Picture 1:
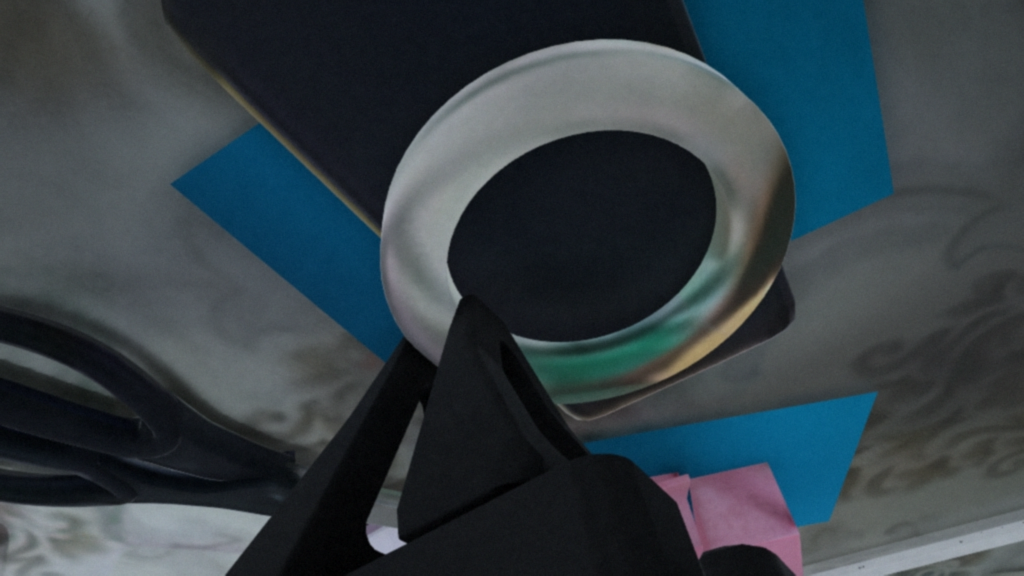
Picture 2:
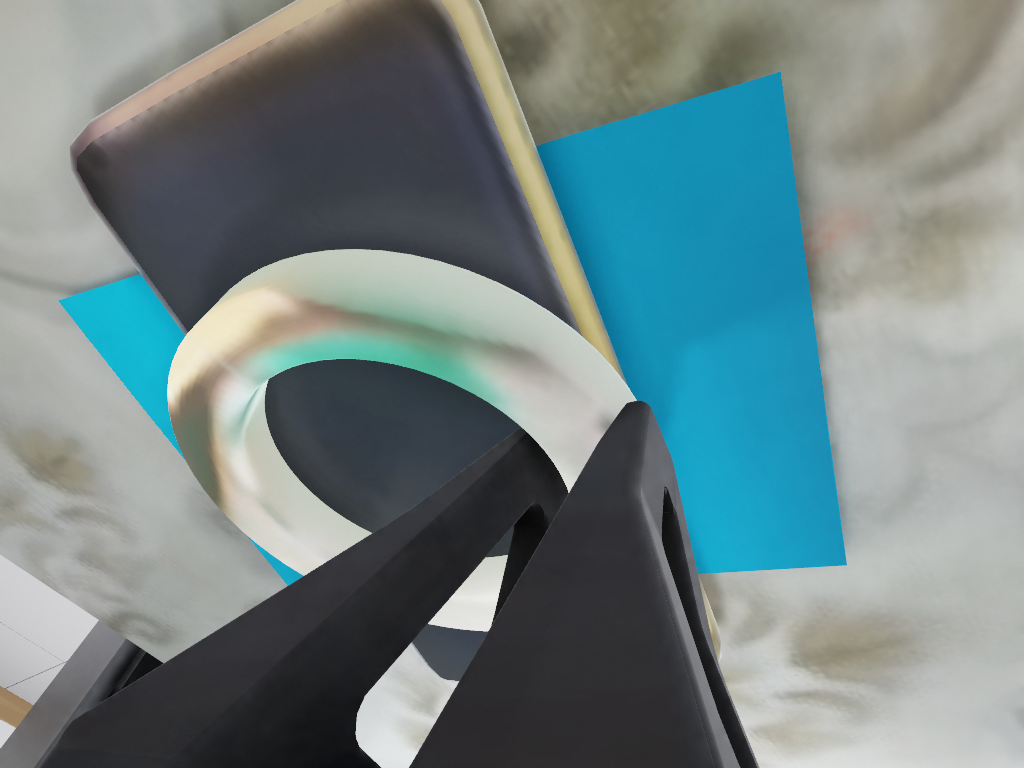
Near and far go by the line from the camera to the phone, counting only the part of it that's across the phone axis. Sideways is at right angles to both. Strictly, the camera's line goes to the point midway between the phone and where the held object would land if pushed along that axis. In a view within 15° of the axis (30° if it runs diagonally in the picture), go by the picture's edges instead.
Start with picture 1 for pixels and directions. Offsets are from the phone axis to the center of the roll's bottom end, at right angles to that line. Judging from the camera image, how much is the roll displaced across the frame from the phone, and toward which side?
1 mm toward the right
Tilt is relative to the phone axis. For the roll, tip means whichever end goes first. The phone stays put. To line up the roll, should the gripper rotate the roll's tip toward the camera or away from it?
Rotate the tip 3.7° toward the camera.
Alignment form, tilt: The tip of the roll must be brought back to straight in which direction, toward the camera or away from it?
The tip must be brought back 3.7° toward the camera.
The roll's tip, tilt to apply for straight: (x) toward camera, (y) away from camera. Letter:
x
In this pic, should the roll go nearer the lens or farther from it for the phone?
Nearer
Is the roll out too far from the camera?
Yes
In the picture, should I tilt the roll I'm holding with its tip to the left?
No
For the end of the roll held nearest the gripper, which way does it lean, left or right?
right
